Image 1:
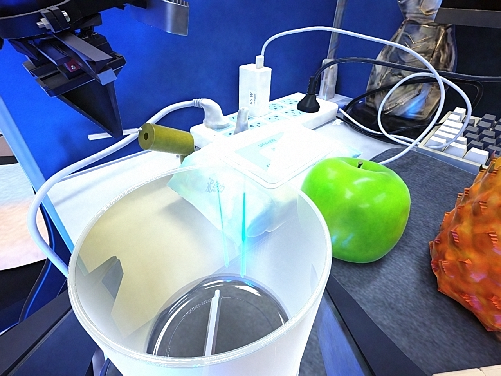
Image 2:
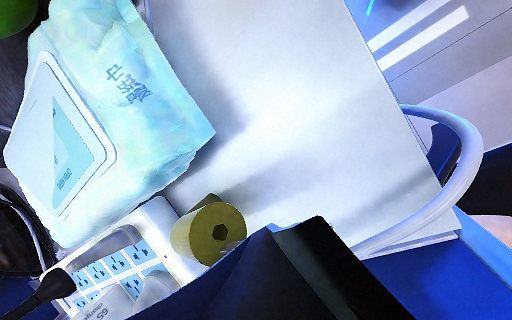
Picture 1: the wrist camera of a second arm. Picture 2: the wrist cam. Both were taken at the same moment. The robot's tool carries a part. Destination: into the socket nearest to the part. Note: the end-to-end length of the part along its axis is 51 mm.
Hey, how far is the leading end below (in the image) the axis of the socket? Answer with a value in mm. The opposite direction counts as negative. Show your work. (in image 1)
Leading end at (142, 129), socket at (146, 136)
Gap along the axis ≈ 2.8 mm
Pushed straight in, it lands at (144, 130)
Its miss has a component of 5.8 px toward the top of the picture
Scale that way ≈ 0.95 px/mm
Offset = 5.8 / 0.95 = 6.1 mm
Answer: -6.1
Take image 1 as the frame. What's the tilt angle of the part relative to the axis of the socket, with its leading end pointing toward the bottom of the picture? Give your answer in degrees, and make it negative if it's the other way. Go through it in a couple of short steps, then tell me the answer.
Leading end at (142, 129)
50 mm back along its center line: (89, 137)
If it were straight, that would be at (92, 119)
The difference has a component of 18.5 px toward the bottom of the picture
At about 1.09 px/mm, that's 18.5 / 1.09 = 17.0 mm
Its tail end leans asin(17.0 / 50) = 20° that way, so its leading end points toward the top of the picture
Answer: -20
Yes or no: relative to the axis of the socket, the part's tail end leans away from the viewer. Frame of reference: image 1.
Yes
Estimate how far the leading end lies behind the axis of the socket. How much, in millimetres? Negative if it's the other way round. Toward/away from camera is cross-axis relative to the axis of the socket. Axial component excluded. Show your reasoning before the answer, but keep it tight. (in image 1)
Image 1: leading end at (142, 129), socket at (146, 136)
Image 2: leading end at (221, 250), socket at (220, 232)
Let g be the gap along the axis, d the offset away from image 1's camera, and s the offset downward in image 1
s ≈ -6.1 mm
In image 1 it looks 4.8 mm out along the axis: 0.83 g + 0.55 d + 0.01 s = 4.8
In image 2 it looks 7.6 mm across the axis (down is positive): 0.63 d - 0.78 s = 7.6
Solving: g = 2.9 mm, d = 4.5 mm
Answer: 4.5
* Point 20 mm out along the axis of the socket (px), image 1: (128, 132)
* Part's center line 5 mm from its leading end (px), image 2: (229, 249)
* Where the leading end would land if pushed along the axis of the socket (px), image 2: (219, 250)
